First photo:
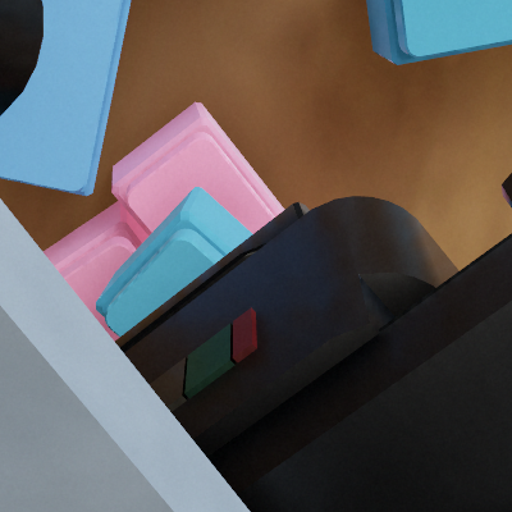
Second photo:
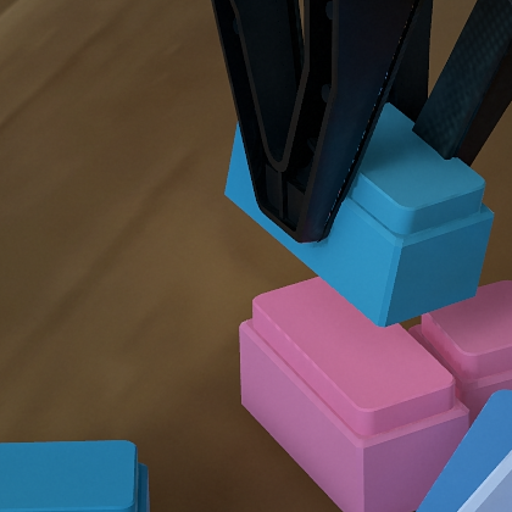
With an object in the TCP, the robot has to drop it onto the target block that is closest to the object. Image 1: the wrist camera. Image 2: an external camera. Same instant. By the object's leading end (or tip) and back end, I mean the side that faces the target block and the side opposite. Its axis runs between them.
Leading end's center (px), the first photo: [251, 315]
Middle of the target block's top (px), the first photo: [234, 252]
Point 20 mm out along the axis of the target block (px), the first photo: [246, 290]
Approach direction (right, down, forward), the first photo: [-0.17, -0.34, 0.92]
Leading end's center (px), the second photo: [348, 244]
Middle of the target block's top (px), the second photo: [352, 338]
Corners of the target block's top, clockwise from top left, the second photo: [246, 297], [343, 267], [462, 381], [361, 414]
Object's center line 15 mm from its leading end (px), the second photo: [365, 164]
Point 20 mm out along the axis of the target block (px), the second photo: [351, 229]
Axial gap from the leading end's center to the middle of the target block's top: 13.3 mm
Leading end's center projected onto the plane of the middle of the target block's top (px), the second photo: [349, 315]
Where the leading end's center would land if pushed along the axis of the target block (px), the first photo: [242, 288]
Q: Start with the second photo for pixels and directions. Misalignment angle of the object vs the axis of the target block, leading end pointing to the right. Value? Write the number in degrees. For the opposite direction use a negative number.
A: -10.1
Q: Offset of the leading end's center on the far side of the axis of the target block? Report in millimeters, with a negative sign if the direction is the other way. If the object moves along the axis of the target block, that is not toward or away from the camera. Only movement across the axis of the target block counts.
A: 6.6
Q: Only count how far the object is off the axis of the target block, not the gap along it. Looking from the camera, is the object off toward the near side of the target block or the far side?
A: Far side
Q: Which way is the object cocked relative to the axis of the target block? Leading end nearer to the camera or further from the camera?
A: Further
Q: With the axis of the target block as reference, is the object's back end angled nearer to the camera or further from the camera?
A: Nearer
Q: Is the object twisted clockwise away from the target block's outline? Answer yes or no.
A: No
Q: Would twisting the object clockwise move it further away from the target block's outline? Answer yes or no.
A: No
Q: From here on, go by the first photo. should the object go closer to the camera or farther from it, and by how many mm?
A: closer to the camera, 6.5 mm
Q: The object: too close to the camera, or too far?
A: Too far
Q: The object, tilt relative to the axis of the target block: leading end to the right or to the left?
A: Right
